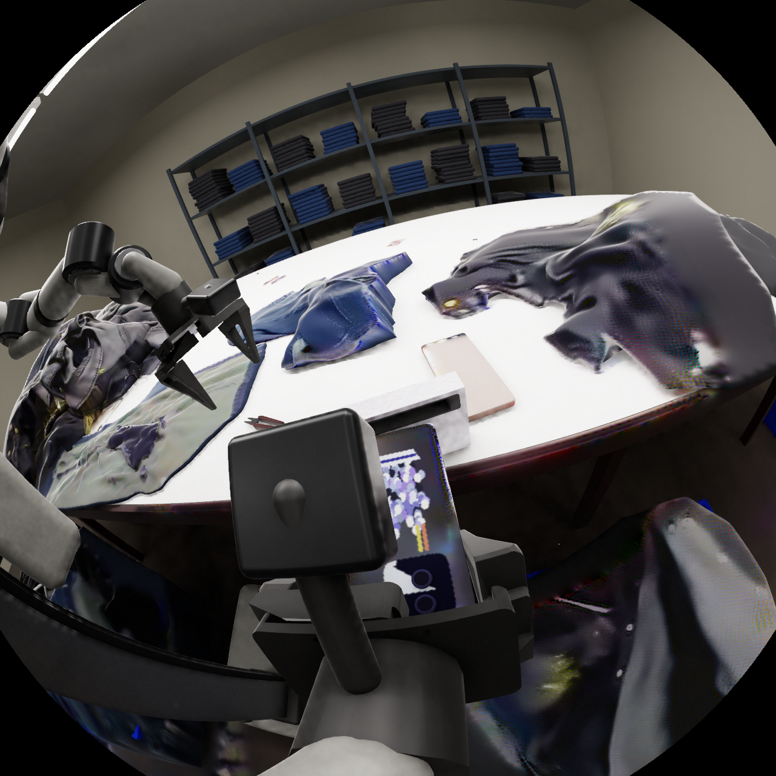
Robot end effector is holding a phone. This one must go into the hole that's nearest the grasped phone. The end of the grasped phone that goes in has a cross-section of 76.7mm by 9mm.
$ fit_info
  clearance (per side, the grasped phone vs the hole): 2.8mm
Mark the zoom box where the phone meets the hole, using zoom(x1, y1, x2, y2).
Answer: zoom(230, 360, 580, 710)
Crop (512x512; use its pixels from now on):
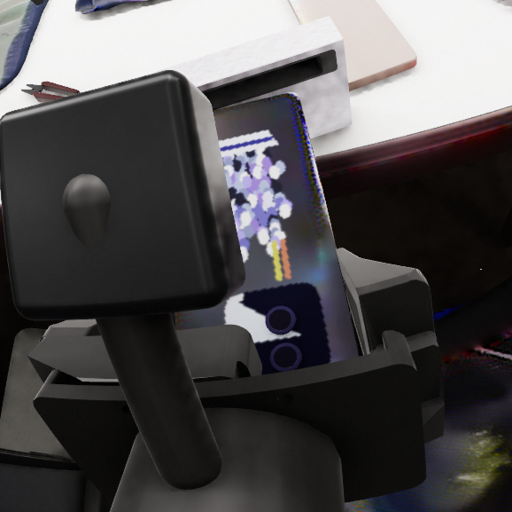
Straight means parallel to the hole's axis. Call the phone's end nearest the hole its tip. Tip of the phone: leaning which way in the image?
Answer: Right
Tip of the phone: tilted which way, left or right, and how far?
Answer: 6° to the right
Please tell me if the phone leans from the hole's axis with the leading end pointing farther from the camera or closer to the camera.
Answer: closer
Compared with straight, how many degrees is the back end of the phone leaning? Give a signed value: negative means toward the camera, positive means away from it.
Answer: +2°
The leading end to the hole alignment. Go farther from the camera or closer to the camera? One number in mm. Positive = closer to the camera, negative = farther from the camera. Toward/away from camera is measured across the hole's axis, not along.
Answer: 7.6
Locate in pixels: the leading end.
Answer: [235, 109]
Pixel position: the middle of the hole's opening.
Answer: [256, 85]
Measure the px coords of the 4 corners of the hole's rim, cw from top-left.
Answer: [185, 98], [320, 55], [323, 72], [193, 114]
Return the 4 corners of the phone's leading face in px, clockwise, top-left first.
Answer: [174, 117], [294, 89], [296, 99], [179, 126]
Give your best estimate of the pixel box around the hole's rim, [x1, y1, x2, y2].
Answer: [185, 55, 323, 114]
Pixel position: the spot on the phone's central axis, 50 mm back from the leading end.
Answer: [244, 180]
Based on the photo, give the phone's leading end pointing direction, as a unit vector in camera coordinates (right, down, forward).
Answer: [-0.08, -0.65, 0.76]
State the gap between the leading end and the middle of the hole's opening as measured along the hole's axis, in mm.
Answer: 6.3 mm
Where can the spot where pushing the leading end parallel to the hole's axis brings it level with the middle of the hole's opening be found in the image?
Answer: [233, 101]
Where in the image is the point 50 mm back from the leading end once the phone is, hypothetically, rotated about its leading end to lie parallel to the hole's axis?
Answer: [253, 176]
